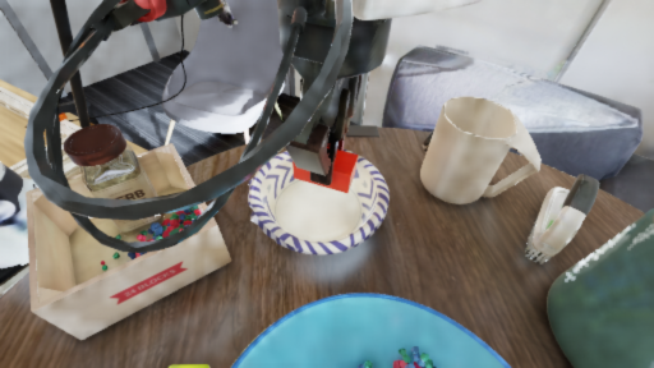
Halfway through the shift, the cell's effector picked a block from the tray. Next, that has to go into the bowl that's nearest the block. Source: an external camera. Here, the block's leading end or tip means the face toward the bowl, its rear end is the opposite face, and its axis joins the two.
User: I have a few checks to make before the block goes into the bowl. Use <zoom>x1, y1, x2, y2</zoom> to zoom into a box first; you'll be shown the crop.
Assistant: <zoom>170, 20, 440, 290</zoom>
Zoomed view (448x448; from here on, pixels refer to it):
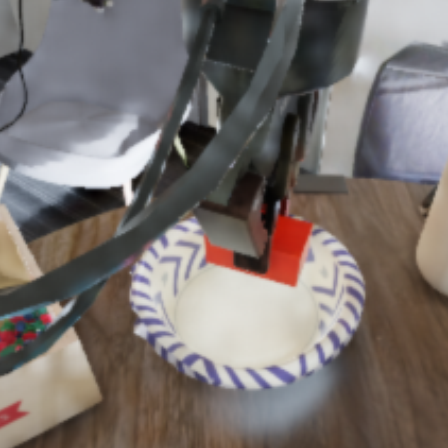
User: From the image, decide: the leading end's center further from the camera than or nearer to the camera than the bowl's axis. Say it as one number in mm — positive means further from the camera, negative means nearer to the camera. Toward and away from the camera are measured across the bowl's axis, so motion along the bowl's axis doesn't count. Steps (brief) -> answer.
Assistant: Leading end at x=257, y=258, bowl at x=250, y=280
Gap along the axis ≈ 10.3 mm
Pushed straight in, it lands at x=256, y=269
Its miss has a component of 10.8 px further from the camera
Scale that way ≈ 1.12 px/mm
Offset = 10.8 / 1.12 = 9.6 mm
So: 9.6
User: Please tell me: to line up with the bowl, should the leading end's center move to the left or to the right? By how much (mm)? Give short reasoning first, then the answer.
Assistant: Leading end at x=257, y=258, bowl at x=250, y=280
Gap along the axis ≈ 10.3 mm
Pushed straight in, it lands at x=256, y=269
Its miss has a component of 6.3 px to the right
Scale that way ≈ 1.54 px/mm
Offset = 6.3 / 1.54 = 4.1 mm
So: left, 4.1 mm
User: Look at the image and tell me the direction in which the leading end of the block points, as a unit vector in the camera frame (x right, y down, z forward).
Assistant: [-0.05, 0.63, 0.77]
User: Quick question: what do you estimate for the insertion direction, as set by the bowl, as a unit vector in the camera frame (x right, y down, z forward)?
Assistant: [-0.04, 0.69, 0.73]
